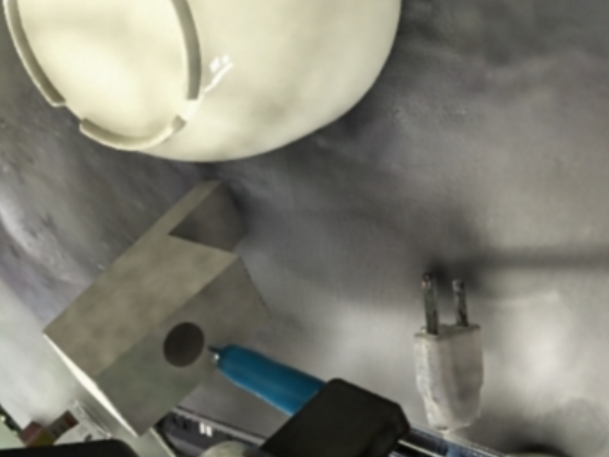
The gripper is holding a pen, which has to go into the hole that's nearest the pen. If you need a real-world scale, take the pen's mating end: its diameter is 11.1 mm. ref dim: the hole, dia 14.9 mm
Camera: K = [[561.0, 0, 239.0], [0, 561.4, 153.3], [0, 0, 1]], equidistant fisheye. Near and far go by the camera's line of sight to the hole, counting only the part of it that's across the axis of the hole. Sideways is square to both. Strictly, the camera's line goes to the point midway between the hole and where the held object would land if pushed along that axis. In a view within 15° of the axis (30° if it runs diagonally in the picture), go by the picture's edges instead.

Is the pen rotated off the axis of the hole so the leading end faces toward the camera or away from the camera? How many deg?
4° away
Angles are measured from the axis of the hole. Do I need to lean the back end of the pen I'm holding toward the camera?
No.
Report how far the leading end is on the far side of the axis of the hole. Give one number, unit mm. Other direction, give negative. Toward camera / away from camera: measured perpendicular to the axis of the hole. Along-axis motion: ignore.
+5.5
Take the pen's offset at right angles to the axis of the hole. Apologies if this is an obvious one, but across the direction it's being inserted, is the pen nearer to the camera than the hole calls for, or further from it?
further
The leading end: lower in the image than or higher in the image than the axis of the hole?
Higher
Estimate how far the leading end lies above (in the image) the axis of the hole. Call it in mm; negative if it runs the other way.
+2.9
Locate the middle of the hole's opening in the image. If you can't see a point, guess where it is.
[184, 344]
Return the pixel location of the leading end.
[209, 348]
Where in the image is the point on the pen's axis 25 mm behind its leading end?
[256, 372]
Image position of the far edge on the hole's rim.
[200, 353]
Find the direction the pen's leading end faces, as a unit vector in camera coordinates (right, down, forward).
[-0.55, 0.01, 0.84]
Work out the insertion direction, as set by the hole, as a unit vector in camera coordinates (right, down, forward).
[-0.60, -0.02, 0.80]
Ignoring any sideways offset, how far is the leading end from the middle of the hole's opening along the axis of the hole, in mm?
5.2 mm
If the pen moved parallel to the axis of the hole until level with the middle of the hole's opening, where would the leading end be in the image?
[200, 343]
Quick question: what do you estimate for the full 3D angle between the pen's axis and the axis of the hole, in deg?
4
